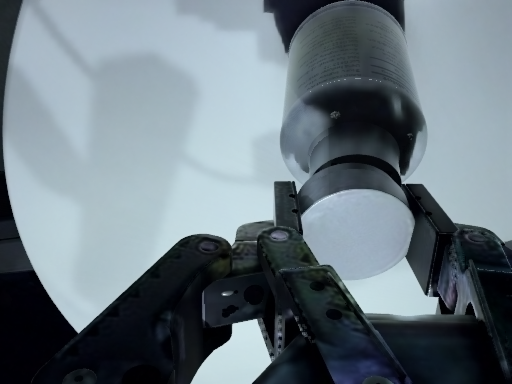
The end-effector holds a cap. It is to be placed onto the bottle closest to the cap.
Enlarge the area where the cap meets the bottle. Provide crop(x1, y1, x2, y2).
crop(250, 110, 450, 310)
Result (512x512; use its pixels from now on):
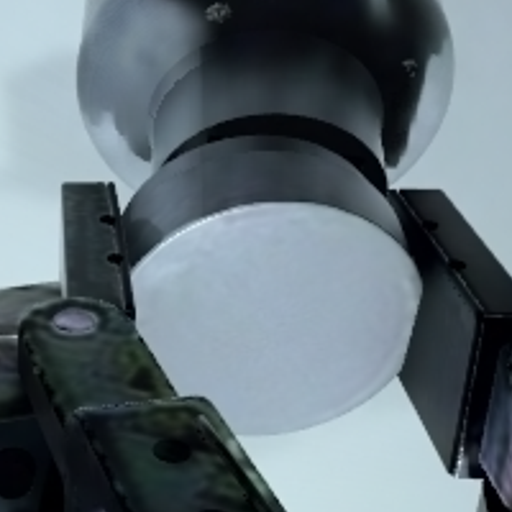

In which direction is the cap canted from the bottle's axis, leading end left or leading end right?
Left

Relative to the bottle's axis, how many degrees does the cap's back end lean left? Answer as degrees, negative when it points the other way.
-6

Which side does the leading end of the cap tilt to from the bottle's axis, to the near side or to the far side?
Far side

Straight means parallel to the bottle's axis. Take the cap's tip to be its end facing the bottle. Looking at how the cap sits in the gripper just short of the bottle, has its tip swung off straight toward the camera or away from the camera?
Its tip has swung 8° away from the camera.

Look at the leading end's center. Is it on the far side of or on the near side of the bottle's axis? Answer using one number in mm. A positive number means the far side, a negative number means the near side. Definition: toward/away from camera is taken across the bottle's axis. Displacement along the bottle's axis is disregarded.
+3
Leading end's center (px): [247, 248]
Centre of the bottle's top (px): [267, 201]
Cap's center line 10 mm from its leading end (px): [258, 295]
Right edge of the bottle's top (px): [389, 195]
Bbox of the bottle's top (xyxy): [150, 113, 389, 279]
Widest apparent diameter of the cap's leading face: 272 px
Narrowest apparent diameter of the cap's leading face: 208 px
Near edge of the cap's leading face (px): [238, 136]
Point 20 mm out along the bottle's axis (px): [274, 313]
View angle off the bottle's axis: 45°
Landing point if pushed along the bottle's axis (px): [246, 216]
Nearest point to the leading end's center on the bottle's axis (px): [269, 233]
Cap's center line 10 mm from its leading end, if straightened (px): [250, 303]
